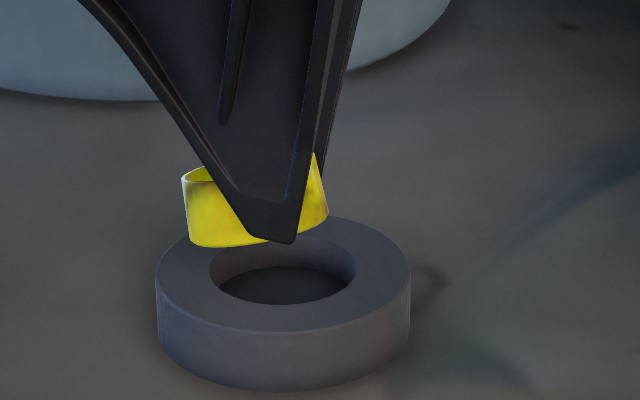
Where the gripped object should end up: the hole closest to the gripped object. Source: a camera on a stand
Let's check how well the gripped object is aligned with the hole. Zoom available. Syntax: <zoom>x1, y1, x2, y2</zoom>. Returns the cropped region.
<zoom>60, 90, 370, 400</zoom>
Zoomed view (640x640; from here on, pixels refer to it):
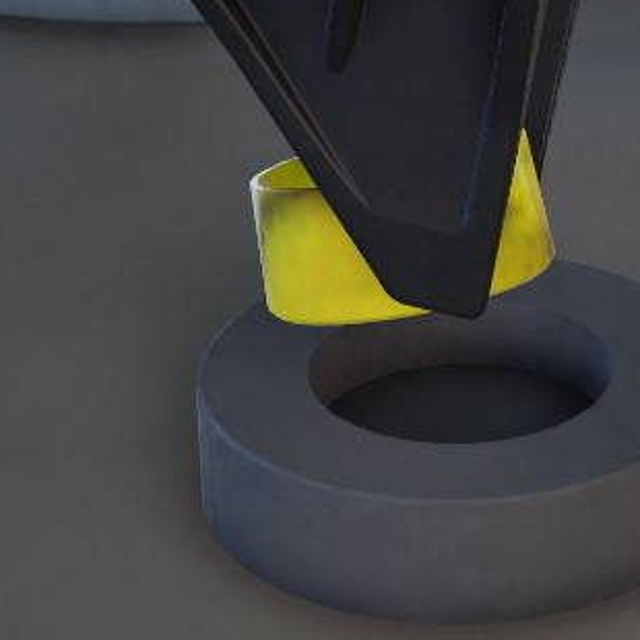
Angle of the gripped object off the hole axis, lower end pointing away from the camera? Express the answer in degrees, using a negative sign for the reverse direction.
-15
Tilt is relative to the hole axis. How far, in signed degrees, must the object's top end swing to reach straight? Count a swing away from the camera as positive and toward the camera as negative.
-15°
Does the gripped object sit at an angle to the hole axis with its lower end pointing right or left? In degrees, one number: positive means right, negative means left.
9
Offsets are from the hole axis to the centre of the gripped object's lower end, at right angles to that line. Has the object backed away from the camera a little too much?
No
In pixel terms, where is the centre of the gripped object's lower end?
(412, 286)
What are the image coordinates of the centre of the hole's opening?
(460, 367)
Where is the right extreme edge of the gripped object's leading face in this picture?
(556, 259)
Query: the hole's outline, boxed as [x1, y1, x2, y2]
[307, 297, 612, 443]
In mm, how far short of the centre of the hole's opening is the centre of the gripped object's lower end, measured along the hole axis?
17.6 mm
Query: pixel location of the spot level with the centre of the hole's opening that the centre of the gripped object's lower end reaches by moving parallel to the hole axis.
(416, 402)
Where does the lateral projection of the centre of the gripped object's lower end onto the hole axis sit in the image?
(457, 253)
